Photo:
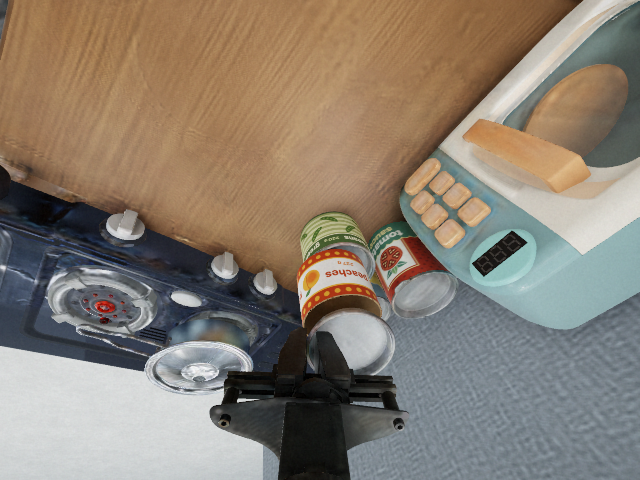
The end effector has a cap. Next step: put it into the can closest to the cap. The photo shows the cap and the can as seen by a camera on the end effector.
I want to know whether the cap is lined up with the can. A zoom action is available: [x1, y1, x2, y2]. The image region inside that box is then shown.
[260, 270, 390, 400]
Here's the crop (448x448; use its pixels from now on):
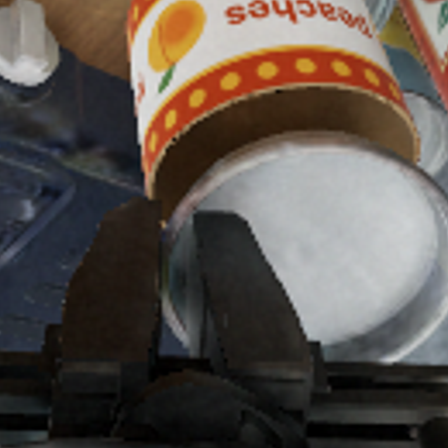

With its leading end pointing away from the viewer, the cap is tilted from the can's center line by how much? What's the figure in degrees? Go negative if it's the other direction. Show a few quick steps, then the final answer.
If it were straight, the cap would be seen about 59° from end-on
It's seen about 43° from end-on
Its tail end leans 59 - 43 = 16° toward the viewer, so its leading end points away from the viewer
Final answer: 16

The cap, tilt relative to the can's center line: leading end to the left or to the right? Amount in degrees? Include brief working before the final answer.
Leading end at [305, 242]
10 mm back along its center line: [313, 276]
If it were straight, that would be at [316, 284]
The difference has a component of 1.7 px to the left
At about 4.72 px/mm, that's 1.7 / 4.72 = 0.4 mm
Its tail end leans asin(0.4 / 10) = 2° that way, so its leading end points to the right
Final answer: Right, 2 degrees

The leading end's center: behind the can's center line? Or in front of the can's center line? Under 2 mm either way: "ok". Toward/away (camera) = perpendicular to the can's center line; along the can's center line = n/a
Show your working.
Leading end at [305, 242], can at [285, 175]
Gap along the axis ≈ 17.5 mm
Pushed straight in, it lands at [288, 176]
Its miss has a component of 1.6 px away from the viewer
Scale that way ≈ 2.52 px/mm
Offset = 1.6 / 2.52 = 0.6 mm
Final answer: ok

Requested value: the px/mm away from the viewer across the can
2.5

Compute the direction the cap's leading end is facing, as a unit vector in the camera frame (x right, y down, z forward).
[-0.06, -0.38, 0.92]

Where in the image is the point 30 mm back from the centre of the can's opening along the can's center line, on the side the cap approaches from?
[316, 294]
